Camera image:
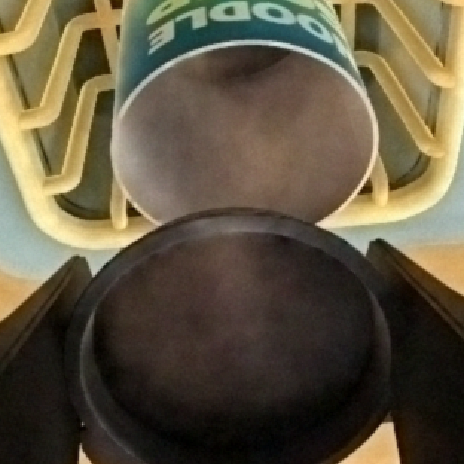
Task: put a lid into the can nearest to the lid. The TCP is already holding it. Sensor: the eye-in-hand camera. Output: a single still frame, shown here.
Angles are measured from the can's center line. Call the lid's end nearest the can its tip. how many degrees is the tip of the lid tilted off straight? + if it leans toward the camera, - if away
-22°
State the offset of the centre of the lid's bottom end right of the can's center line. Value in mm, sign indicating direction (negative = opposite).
-6.9
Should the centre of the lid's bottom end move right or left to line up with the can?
right
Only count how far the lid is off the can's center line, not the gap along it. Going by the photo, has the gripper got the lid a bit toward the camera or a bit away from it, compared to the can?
A bit away from the camera, 12.7 mm.
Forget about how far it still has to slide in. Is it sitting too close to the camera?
No
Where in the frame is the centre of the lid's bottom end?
(234,340)
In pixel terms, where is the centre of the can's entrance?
(246,155)
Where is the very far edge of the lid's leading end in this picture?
(246,446)
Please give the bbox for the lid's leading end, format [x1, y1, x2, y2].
[90, 206, 375, 446]
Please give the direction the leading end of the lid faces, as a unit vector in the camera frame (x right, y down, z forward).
[0.04, -0.51, 0.86]
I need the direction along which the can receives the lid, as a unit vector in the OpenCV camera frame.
[-0.01, -0.80, 0.61]
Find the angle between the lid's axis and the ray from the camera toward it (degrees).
34
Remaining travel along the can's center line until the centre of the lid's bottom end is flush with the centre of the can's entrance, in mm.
41.7 mm
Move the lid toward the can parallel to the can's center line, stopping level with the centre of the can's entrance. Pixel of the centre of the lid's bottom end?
(222,197)
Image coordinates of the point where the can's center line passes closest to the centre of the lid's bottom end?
(265,300)
